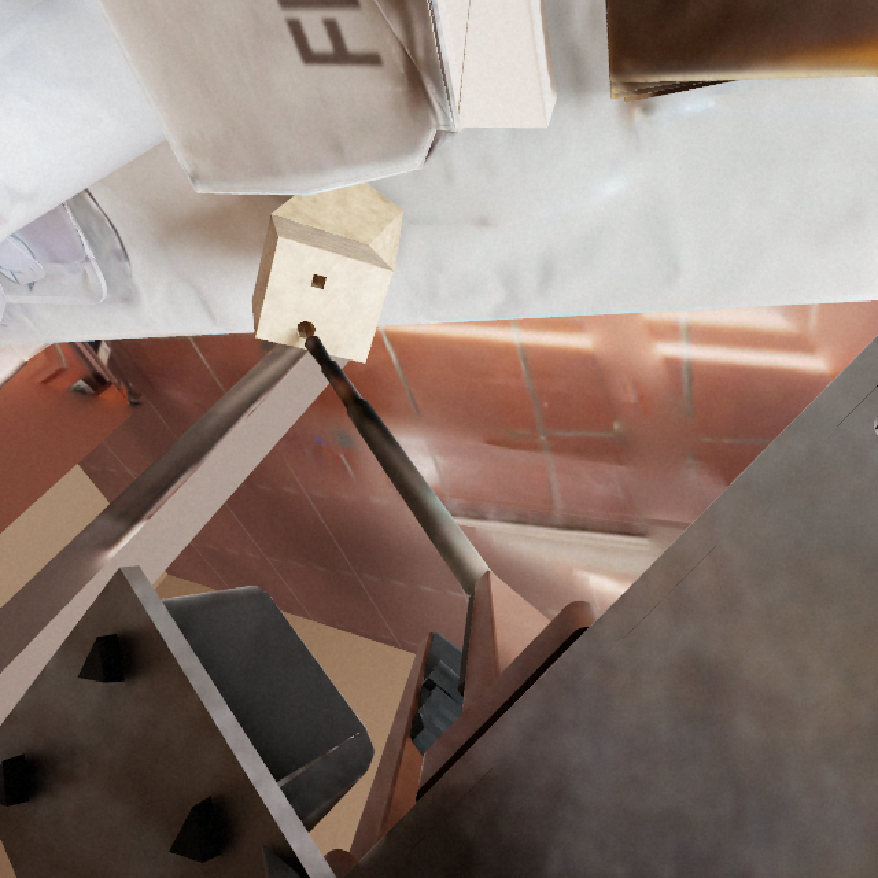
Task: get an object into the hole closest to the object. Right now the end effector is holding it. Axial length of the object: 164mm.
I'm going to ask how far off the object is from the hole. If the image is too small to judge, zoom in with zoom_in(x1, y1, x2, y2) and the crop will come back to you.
zoom_in(240, 290, 380, 430)
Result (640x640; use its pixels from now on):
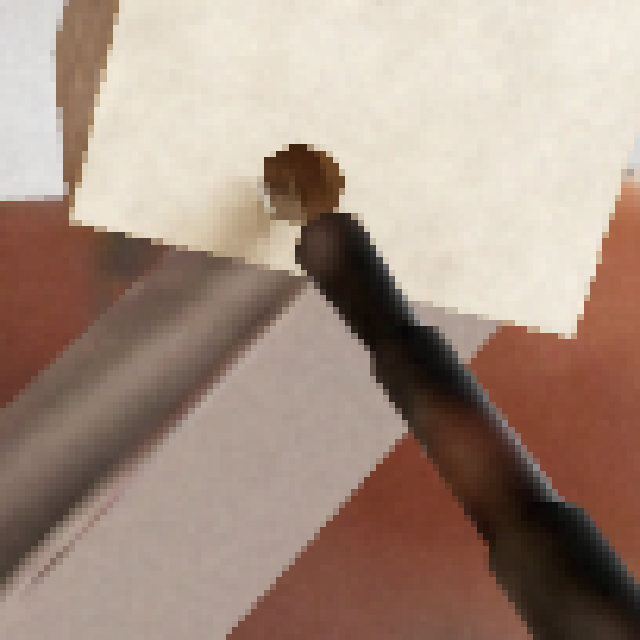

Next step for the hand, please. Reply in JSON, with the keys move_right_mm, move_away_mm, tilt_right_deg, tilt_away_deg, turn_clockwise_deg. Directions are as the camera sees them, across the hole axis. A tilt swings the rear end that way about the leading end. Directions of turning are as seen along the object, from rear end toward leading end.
{"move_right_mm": -0.8, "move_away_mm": -1.7, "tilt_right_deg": -10, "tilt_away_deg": -14, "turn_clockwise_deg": 0}

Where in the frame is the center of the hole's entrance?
(301, 185)

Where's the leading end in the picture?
(328, 240)

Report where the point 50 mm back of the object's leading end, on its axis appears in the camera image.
(559, 574)

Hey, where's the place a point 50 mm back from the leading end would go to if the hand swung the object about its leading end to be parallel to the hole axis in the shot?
(405, 480)

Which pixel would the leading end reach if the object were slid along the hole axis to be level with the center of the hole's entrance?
(315, 200)

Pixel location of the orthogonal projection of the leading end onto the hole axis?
(313, 224)
